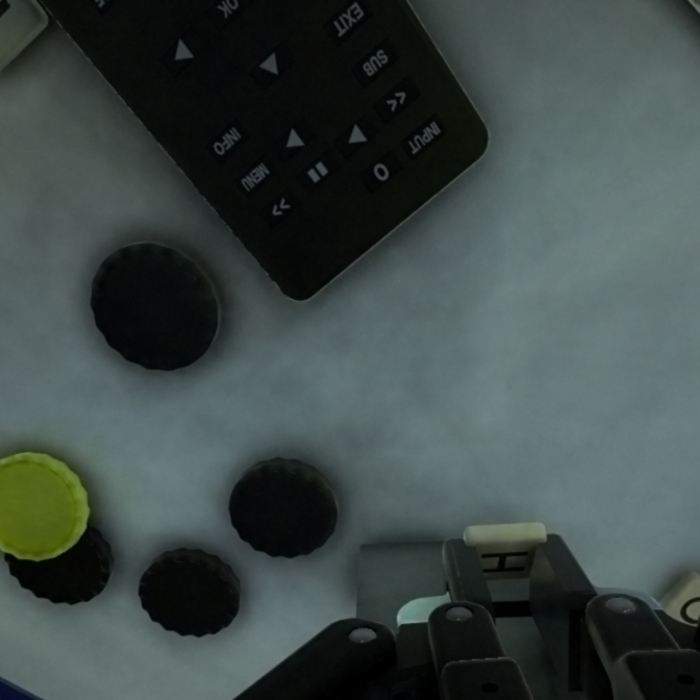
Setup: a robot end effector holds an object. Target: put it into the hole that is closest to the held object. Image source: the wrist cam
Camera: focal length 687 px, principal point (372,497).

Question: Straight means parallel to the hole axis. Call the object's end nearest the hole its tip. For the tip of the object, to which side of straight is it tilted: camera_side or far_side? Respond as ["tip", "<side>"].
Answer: ["tip", "far_side"]

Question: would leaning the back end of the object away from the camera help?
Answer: yes

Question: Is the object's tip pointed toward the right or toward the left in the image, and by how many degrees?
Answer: Toward the left, 5°
